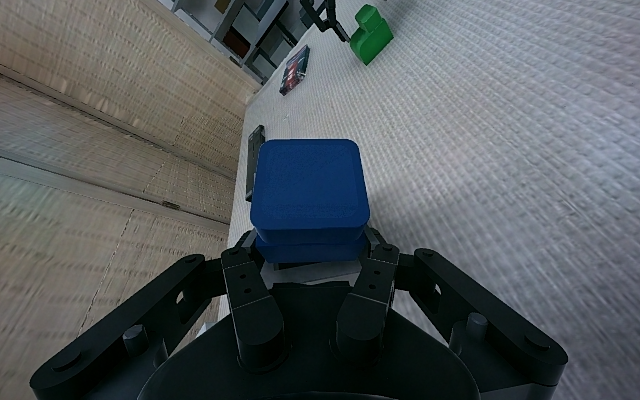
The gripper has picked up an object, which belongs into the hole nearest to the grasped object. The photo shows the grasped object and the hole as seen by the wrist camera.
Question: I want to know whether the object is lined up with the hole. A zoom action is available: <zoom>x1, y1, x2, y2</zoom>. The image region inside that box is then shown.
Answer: <zoom>200, 110, 430, 340</zoom>
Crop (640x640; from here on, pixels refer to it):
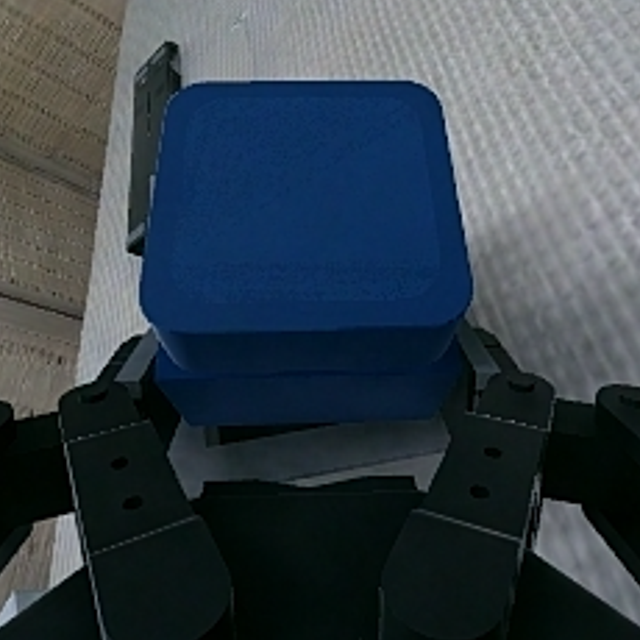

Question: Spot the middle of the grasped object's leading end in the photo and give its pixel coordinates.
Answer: (310, 311)

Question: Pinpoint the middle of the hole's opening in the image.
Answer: (308, 324)

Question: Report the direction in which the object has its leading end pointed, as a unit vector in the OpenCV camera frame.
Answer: [-0.02, 0.51, 0.86]

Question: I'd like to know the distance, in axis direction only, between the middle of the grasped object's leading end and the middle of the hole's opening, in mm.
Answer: 8 mm

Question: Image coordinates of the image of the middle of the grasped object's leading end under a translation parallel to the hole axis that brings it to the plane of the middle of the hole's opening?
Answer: (310, 326)

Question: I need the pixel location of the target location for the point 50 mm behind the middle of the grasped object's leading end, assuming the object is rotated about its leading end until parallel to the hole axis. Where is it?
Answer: (307, 182)

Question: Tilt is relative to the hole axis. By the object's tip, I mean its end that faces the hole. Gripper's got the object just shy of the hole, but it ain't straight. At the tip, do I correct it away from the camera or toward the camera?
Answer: Toward

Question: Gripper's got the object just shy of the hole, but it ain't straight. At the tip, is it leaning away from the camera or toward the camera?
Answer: Away

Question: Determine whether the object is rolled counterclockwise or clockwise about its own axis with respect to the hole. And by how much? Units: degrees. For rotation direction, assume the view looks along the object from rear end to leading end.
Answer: Clockwise, 9°

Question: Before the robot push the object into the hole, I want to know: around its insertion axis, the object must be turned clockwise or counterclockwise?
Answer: Counterclockwise
